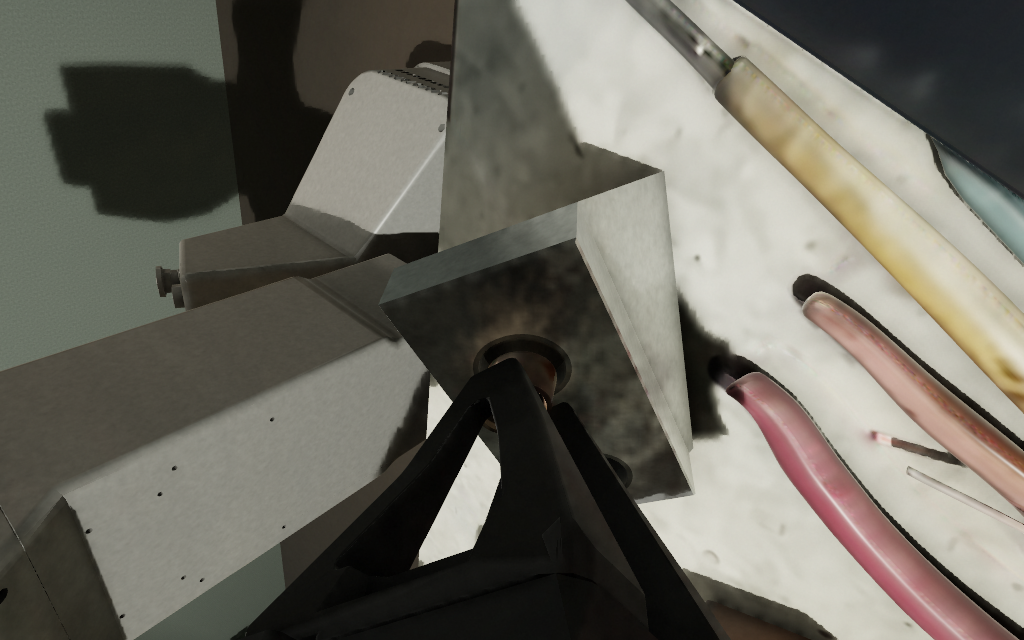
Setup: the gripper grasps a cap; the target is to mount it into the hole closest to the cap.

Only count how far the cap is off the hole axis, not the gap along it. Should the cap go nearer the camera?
Yes

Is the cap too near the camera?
No

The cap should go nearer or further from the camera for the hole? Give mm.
Nearer, 1.6 mm.
